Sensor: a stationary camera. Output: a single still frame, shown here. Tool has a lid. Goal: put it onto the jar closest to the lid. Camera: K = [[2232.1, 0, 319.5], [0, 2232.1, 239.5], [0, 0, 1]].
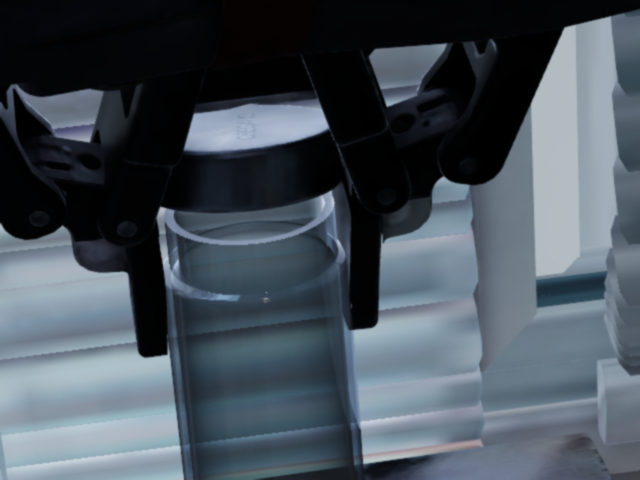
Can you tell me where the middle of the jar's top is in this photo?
[249, 208]
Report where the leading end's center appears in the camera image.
[244, 185]
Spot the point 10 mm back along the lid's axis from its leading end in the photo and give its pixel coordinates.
[240, 142]
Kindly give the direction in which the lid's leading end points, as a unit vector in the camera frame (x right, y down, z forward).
[0.08, 0.96, 0.28]
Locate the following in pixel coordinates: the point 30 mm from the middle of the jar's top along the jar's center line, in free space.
[237, 83]
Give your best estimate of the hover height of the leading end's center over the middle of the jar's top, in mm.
4 mm
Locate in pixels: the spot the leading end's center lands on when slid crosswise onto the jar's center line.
[247, 191]
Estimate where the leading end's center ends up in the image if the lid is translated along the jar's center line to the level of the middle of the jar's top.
[245, 202]
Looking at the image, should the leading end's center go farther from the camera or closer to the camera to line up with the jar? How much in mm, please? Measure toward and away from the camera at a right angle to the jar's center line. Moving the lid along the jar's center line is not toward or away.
closer, 3 mm
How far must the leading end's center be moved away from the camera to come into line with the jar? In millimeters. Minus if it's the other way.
-3
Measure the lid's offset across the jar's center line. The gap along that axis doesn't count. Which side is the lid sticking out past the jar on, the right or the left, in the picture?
left
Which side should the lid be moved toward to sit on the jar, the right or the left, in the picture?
right
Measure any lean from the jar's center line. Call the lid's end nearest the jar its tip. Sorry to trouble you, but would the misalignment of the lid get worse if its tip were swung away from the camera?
No
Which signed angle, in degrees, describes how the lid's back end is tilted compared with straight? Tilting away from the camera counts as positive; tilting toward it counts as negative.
+9°
